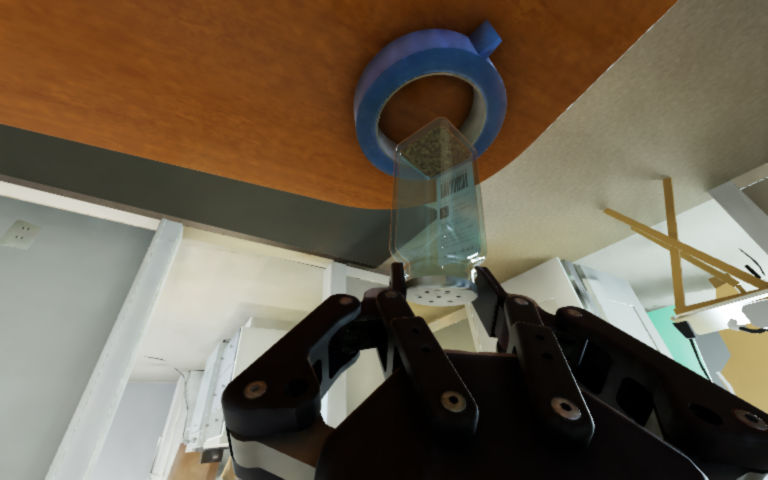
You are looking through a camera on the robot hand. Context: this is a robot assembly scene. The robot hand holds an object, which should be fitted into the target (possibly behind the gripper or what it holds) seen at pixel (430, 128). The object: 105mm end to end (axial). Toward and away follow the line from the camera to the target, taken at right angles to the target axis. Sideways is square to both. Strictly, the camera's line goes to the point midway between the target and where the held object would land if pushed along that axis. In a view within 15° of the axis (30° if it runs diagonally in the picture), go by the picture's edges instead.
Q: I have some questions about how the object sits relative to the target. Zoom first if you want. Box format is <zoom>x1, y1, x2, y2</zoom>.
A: <zoom>270, 30, 580, 340</zoom>
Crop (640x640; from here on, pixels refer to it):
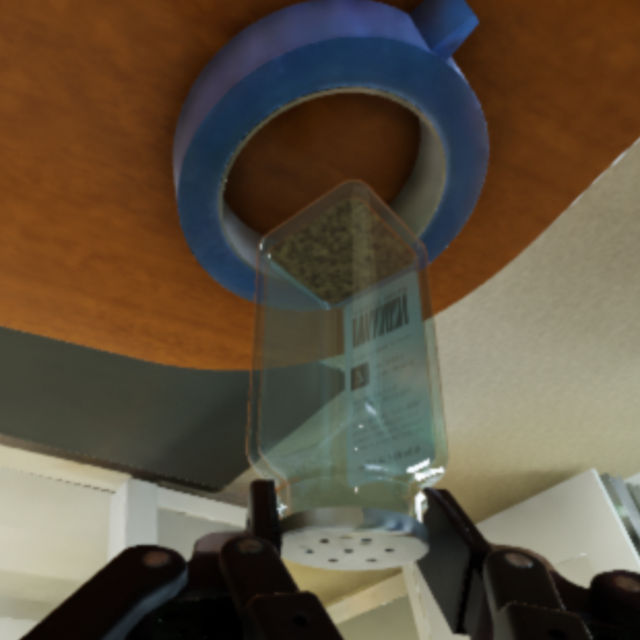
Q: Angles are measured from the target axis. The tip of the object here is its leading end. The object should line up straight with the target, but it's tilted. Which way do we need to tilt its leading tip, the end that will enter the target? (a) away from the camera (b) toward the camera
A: a
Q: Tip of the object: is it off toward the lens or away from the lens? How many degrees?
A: Toward the lens, 4°
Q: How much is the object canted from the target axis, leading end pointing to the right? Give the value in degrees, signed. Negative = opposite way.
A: 10
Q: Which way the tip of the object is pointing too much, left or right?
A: It points too much to the right.
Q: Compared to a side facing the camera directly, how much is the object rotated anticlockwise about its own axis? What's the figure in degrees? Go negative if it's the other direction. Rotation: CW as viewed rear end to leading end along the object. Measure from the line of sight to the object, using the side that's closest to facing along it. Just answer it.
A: 36
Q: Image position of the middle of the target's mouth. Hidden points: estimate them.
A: (331, 202)
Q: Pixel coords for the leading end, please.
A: (341, 243)
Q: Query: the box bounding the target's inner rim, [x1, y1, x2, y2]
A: [222, 92, 441, 284]
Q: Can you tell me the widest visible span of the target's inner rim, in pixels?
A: 228 px
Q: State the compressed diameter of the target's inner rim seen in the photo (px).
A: 180 px
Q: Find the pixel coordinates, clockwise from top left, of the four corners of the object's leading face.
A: (253, 239), (356, 169), (429, 247), (329, 300)
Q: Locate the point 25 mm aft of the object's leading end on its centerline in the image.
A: (342, 302)
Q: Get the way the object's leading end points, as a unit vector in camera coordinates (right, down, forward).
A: [0.06, -0.89, 0.45]
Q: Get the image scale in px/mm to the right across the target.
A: 2.9
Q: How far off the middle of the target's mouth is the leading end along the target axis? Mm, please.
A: 22 mm
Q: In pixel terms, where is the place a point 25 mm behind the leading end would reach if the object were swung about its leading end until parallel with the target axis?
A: (355, 295)
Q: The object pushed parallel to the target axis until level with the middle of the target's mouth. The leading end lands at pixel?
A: (330, 204)
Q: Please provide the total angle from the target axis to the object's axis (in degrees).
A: 11°
